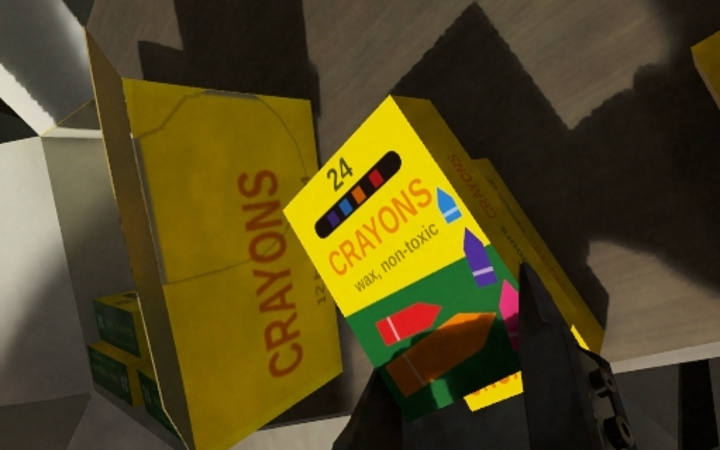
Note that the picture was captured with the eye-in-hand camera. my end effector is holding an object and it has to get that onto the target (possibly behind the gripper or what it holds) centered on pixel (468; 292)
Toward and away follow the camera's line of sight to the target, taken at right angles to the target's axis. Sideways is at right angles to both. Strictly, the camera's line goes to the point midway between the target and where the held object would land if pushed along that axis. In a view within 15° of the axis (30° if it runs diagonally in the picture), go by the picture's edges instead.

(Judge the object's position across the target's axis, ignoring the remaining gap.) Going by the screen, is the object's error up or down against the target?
The error is up on the screen.
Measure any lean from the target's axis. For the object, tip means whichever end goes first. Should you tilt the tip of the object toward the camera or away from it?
toward
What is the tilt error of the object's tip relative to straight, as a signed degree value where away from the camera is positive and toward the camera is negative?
+5°
